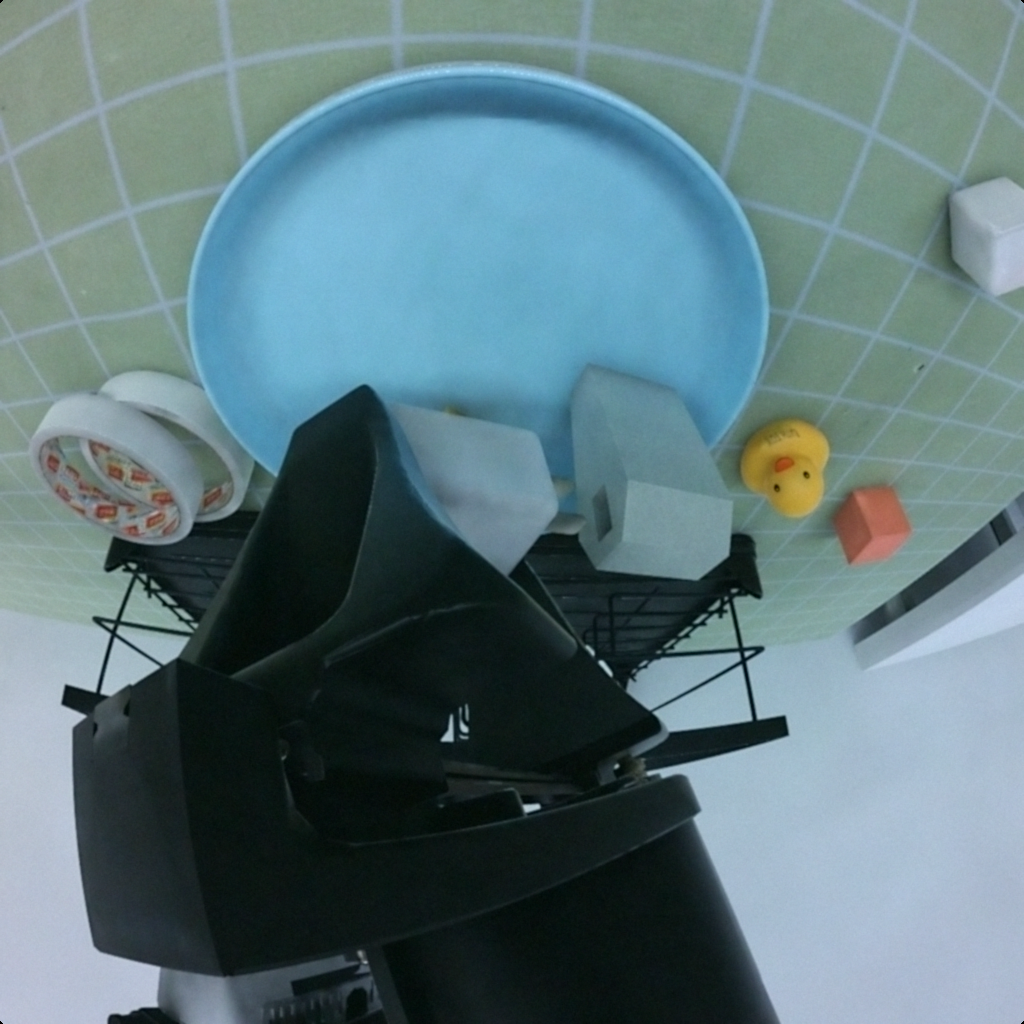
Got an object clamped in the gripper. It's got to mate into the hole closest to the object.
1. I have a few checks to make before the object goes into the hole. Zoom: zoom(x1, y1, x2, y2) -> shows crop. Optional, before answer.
zoom(360, 390, 640, 670)
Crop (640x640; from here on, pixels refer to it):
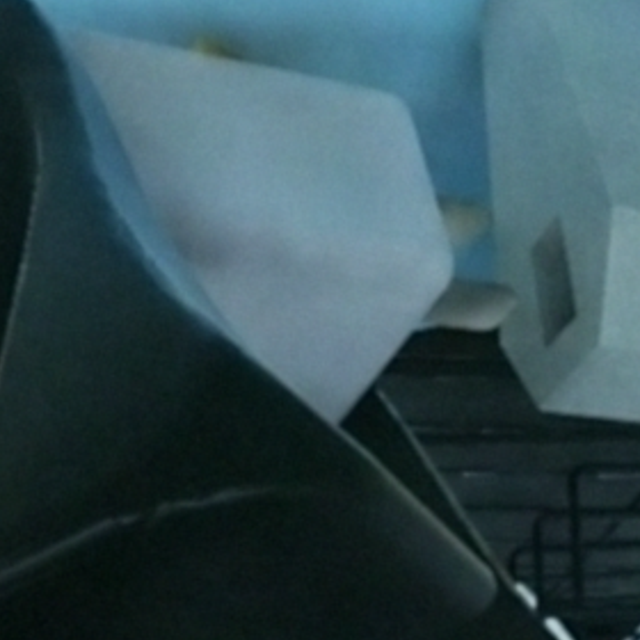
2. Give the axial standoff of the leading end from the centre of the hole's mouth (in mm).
7.8 mm
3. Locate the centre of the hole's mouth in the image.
(552, 281)
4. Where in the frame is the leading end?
(494, 267)
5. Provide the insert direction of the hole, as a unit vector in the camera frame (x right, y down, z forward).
[0.95, 0.14, 0.27]
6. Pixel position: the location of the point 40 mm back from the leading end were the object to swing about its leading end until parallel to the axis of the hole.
(166, 215)
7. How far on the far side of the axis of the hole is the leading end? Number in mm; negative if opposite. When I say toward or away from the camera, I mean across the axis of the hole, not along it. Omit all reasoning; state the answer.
+0.6
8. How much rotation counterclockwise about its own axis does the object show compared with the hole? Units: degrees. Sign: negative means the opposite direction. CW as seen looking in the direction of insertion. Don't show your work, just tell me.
+6
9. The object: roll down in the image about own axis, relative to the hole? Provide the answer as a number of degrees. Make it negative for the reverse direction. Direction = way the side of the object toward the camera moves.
-6
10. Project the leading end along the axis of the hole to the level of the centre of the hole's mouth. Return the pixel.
(551, 276)
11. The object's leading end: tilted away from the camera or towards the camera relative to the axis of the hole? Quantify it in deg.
Away, 9°
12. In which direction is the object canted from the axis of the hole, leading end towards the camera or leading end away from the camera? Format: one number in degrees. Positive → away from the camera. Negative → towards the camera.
+9
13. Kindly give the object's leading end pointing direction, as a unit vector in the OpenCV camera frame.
[0.89, 0.13, 0.43]
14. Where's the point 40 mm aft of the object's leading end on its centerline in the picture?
(177, 218)
